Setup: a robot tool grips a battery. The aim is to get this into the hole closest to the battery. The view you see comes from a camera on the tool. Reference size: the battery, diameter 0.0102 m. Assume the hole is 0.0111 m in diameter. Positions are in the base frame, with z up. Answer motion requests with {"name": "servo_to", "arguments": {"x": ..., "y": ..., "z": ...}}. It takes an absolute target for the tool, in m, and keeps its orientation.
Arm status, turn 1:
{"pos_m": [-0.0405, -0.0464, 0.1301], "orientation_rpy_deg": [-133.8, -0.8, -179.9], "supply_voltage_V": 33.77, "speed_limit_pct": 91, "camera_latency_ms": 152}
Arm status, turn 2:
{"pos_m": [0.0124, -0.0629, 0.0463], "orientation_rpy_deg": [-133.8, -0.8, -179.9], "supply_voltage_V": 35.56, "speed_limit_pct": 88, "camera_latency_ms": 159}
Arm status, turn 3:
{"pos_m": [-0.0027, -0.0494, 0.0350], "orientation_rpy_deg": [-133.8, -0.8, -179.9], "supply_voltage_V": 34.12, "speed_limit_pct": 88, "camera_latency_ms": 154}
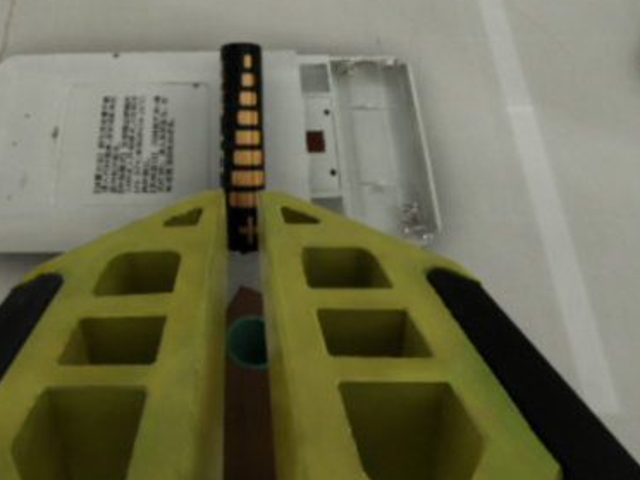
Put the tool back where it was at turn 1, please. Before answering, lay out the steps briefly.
Now at [-0.0027, -0.0494, 0.0350]
Move by [-0.0378, 0.0030, 0.0951]
x: -0.0027 - 0.0378 = -0.0405
y: -0.0494 + 0.0030 = -0.0464
z: 0.0350 + 0.0951 = 0.1301
So: {"name": "servo_to", "arguments": {"x": -0.0405, "y": -0.0464, "z": 0.1301}}
